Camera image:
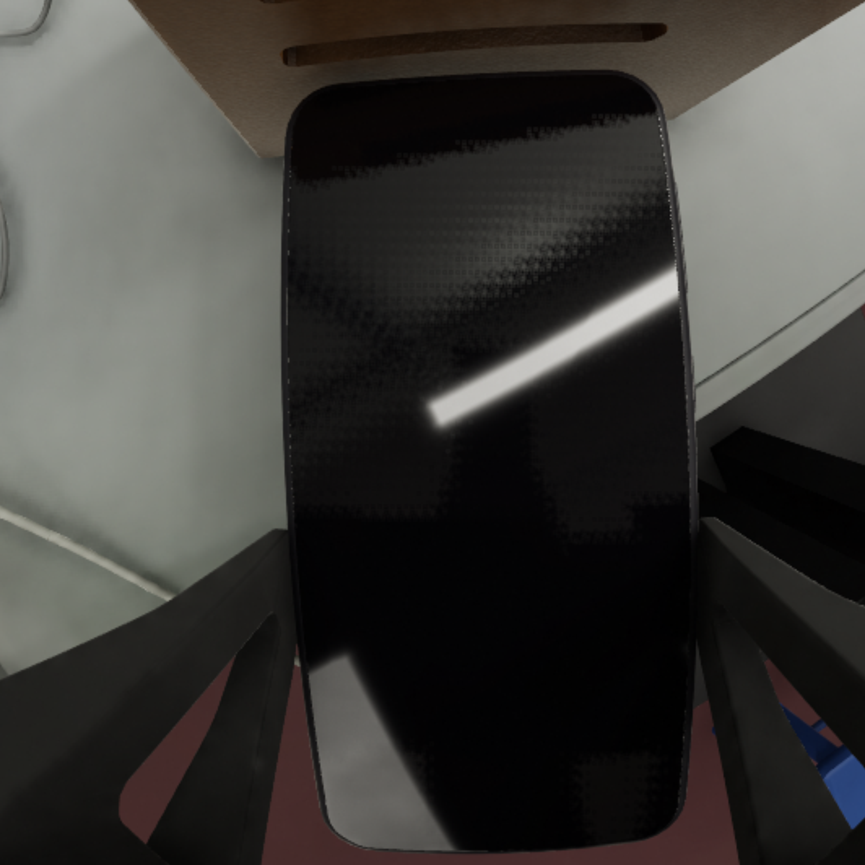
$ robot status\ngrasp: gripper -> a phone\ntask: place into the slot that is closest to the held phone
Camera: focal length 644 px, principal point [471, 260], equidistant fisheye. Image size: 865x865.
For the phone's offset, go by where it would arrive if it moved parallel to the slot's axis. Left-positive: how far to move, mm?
-2.8 mm
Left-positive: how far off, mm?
2.8 mm
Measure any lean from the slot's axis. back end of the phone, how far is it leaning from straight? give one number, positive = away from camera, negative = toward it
-9°
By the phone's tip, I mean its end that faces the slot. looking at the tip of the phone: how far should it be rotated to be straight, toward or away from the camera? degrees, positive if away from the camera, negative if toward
-9°
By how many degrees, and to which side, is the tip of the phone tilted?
5° to the right
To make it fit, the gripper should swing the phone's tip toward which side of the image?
Left
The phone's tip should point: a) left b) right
a
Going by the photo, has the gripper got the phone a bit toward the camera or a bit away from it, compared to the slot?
A bit away from the camera, 7.1 mm.
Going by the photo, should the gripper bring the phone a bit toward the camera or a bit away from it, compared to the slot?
A bit toward the camera, 7.1 mm.
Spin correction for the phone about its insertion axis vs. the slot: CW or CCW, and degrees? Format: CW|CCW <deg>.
CW 9
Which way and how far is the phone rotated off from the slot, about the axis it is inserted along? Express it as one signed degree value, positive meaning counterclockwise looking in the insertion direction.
+9°
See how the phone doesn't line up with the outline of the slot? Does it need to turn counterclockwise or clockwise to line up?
clockwise
